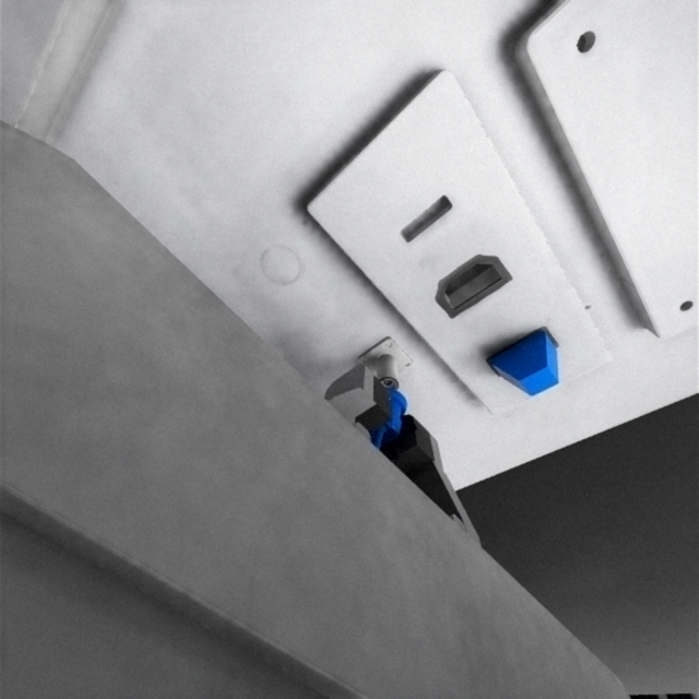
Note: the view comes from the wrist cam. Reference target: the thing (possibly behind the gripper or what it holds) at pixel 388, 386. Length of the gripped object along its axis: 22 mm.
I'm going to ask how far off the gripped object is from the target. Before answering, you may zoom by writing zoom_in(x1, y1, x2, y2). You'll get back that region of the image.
zoom_in(320, 340, 430, 450)
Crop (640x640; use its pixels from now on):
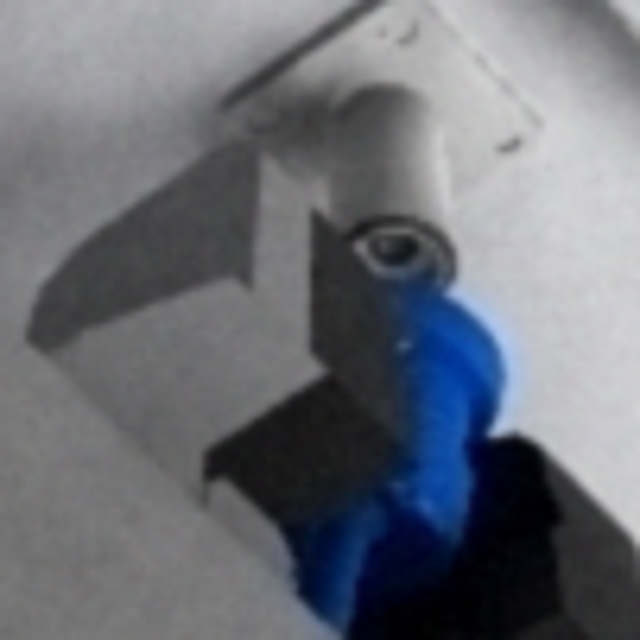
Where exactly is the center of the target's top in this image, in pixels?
(394, 269)
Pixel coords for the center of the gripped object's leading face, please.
(394, 353)
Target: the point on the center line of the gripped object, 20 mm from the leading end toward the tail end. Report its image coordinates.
(319, 607)
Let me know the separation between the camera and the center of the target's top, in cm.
13.2 cm
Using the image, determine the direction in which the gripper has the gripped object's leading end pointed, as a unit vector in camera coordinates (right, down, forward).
[0.30, -0.61, 0.74]
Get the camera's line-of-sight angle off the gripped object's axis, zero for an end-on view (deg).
48 degrees
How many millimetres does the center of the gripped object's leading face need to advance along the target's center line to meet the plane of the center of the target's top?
6.3 mm
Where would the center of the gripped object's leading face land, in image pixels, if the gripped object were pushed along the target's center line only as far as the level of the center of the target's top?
(389, 286)
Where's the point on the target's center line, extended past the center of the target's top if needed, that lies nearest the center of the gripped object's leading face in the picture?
(399, 336)
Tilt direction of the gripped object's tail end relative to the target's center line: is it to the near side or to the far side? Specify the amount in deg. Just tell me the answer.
Far side, 2 degrees
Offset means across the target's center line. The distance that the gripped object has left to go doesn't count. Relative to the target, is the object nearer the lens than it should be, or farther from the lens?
Farther
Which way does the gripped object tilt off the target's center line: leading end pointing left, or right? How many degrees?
Right, 15 degrees
